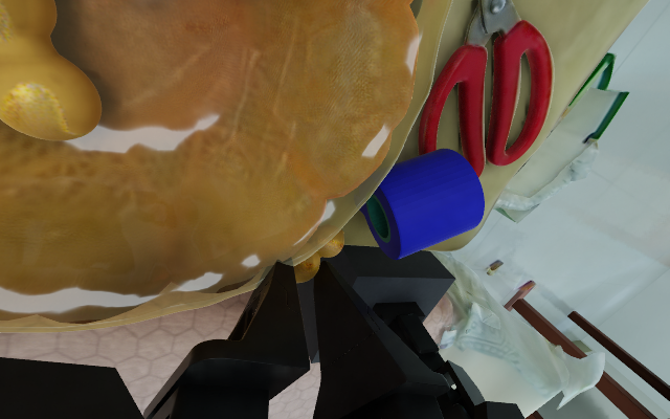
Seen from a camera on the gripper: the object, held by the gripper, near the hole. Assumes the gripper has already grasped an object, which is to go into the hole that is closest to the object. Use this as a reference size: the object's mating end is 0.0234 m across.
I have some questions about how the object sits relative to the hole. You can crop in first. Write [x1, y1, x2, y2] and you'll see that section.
[300, 160, 410, 270]
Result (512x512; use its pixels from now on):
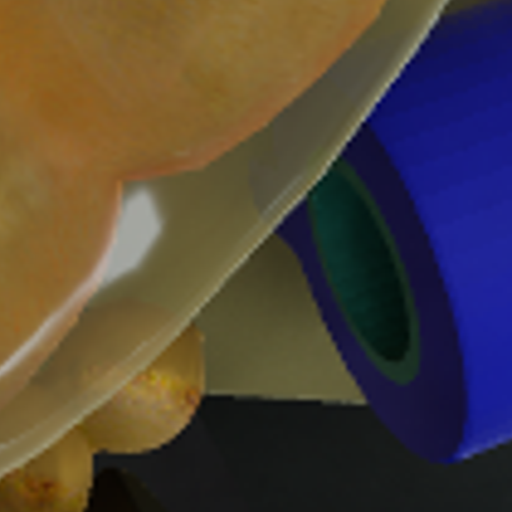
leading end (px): [198, 330]
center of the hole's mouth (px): [358, 266]
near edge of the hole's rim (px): [391, 254]
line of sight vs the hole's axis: 72.3°
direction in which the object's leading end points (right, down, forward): [0.84, -0.52, 0.11]
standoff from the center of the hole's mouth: 21.3 mm
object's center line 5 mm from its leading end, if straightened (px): [161, 344]
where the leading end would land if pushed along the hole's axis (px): [352, 272]
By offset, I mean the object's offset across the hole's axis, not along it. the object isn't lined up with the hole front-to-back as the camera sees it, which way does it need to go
forward, toward the camera
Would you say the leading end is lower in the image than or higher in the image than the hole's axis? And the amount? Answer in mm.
lower, 0.5 mm
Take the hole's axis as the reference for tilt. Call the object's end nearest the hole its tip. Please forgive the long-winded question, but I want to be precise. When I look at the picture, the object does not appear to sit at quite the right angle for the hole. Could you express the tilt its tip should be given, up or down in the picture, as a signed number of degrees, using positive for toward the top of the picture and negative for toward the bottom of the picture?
-11.9°
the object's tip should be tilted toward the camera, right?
no
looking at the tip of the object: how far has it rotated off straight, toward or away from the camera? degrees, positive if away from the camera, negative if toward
-3.9°
